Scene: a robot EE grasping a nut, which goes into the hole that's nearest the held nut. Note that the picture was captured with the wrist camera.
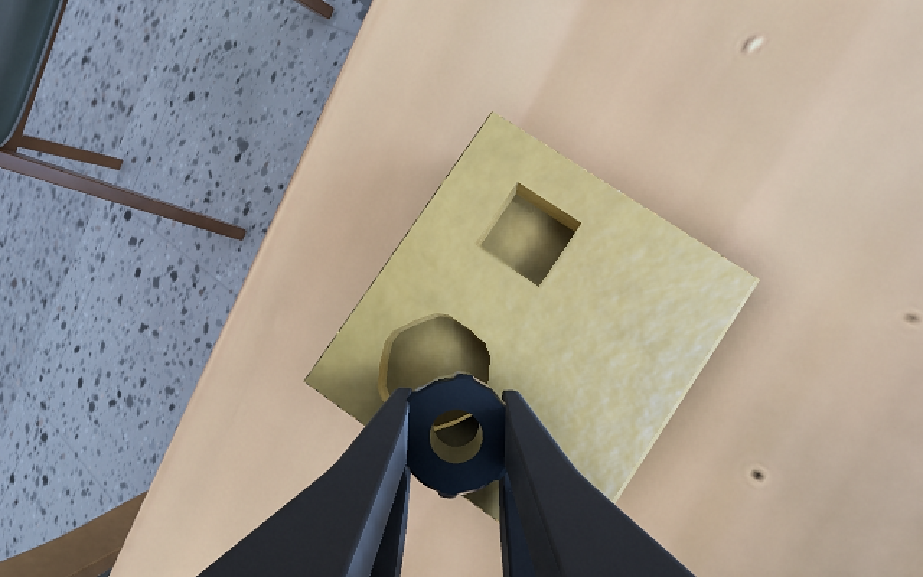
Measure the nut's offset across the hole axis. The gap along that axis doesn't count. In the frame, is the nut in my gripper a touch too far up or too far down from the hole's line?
down

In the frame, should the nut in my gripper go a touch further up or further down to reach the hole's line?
up

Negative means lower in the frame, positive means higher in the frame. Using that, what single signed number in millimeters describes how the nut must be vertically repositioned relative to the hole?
+10.3 mm

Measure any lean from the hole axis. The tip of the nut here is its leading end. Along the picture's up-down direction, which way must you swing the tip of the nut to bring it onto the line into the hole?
Downward

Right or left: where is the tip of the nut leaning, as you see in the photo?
left

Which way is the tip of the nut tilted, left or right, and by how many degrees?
Left, 4 degrees

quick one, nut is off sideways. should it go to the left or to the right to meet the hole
to the left

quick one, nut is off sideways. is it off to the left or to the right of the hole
to the right
